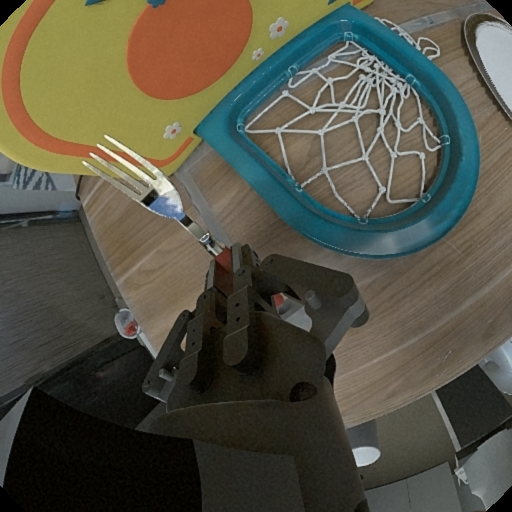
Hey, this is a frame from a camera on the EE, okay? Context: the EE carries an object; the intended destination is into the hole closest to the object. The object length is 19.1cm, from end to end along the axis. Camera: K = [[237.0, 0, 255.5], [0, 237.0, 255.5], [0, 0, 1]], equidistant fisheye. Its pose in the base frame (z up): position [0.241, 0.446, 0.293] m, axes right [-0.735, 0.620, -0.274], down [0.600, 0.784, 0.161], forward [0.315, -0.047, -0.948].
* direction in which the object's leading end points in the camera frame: [0.55, 0.56, 0.62]
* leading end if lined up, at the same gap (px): (273, 299)
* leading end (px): (278, 304)
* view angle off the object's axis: 40°
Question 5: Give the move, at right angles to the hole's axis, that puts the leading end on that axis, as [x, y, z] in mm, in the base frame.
[3.8, -5.2, -7.9]
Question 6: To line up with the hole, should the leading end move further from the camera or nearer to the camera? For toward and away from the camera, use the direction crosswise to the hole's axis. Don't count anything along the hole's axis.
further
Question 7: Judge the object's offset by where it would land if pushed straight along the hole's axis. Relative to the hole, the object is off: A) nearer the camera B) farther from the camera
A
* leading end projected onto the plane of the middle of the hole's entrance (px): (290, 312)
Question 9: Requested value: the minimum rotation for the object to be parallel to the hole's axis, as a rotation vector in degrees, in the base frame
[8, 4, 6]
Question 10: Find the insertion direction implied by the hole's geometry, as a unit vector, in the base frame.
[0.00, 0.84, -0.55]
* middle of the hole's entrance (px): (285, 308)
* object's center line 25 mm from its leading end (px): (264, 292)
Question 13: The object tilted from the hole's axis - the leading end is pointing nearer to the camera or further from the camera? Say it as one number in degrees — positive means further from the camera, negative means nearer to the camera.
10
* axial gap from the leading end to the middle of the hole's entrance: 19 mm
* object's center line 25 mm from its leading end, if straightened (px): (260, 291)
